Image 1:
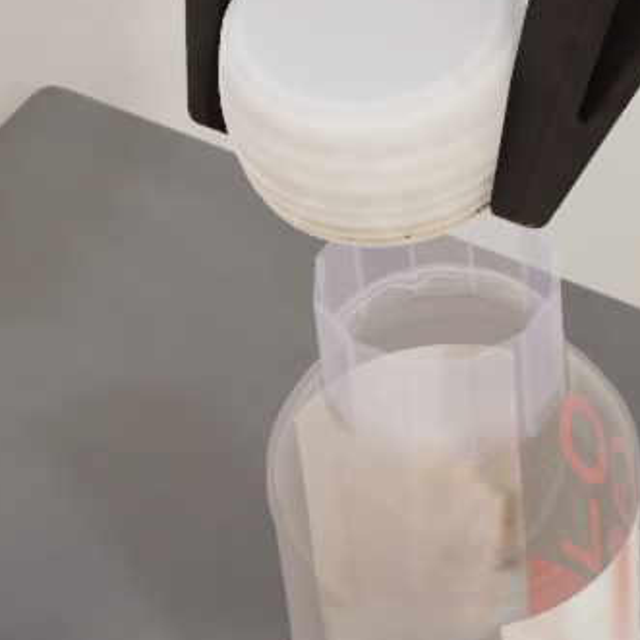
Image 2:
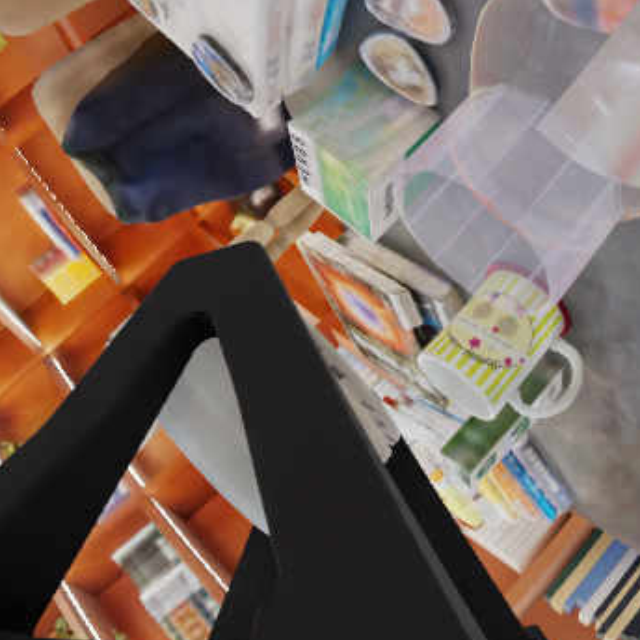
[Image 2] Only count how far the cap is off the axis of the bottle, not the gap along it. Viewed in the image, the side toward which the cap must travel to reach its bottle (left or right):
Right
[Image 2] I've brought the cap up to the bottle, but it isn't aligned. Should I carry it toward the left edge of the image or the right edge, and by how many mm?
The right edge, 6.1 mm
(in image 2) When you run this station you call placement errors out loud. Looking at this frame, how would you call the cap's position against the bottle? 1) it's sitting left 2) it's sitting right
1
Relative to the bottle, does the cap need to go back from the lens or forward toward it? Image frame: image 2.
Forward toward the lens, 2.3 mm.
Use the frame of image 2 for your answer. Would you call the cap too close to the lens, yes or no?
No
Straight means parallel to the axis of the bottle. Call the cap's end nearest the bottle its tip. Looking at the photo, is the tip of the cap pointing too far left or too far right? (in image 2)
It's pointing too far right.
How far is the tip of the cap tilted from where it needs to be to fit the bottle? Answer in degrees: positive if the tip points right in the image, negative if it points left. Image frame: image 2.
+2.7°
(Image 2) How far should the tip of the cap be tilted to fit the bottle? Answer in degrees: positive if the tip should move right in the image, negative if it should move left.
-2.7°
